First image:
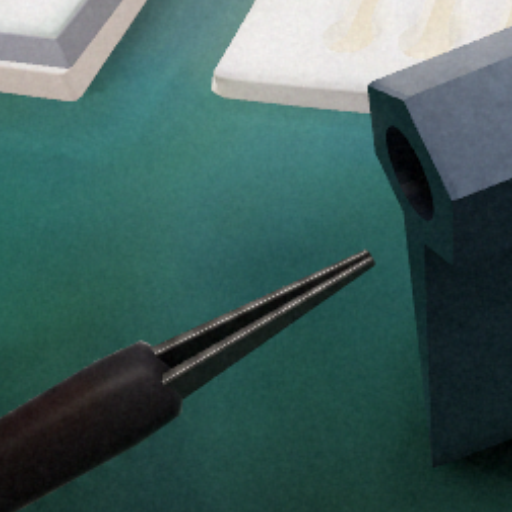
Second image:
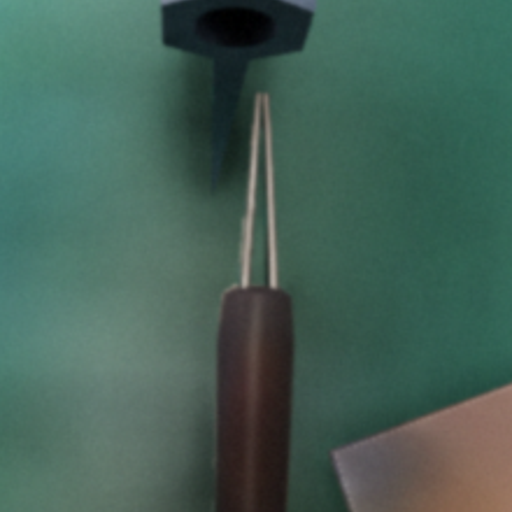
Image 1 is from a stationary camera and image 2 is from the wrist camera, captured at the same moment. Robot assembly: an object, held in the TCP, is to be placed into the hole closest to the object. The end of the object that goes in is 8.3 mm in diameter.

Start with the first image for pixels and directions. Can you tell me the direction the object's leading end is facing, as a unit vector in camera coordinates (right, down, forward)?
[0.83, -0.52, -0.20]

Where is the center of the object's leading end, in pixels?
[371, 256]

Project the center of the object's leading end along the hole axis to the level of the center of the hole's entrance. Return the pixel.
[429, 234]

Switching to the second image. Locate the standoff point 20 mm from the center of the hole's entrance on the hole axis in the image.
[232, 198]

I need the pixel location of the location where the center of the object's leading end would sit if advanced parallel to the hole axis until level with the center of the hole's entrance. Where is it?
[262, 50]

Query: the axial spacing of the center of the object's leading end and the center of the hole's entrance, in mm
6

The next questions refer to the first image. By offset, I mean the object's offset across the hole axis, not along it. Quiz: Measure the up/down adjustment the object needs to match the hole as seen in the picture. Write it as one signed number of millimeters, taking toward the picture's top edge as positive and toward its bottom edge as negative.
+6 mm

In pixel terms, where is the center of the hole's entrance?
[409, 173]

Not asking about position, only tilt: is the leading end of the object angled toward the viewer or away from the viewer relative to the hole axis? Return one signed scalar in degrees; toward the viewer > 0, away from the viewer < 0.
11

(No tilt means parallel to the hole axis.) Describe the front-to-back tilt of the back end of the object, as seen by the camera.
Leaning away from the camera

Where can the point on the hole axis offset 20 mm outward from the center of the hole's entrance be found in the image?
[200, 255]

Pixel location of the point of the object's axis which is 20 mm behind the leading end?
[186, 362]

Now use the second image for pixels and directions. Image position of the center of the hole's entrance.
[235, 28]

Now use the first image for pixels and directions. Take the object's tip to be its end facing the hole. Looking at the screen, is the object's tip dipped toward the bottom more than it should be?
No

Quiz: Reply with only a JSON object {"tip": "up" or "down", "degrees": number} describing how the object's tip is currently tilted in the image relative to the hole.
{"tip": "up", "degrees": 9}

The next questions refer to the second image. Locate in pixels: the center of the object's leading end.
[262, 92]

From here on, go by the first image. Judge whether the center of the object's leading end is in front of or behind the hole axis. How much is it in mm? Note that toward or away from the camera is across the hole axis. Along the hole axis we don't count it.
2 mm behind

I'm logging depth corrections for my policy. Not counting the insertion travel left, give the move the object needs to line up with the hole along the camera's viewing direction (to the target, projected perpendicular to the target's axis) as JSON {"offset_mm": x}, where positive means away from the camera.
{"offset_mm": -2}

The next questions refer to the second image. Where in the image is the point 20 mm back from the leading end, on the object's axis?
[258, 268]
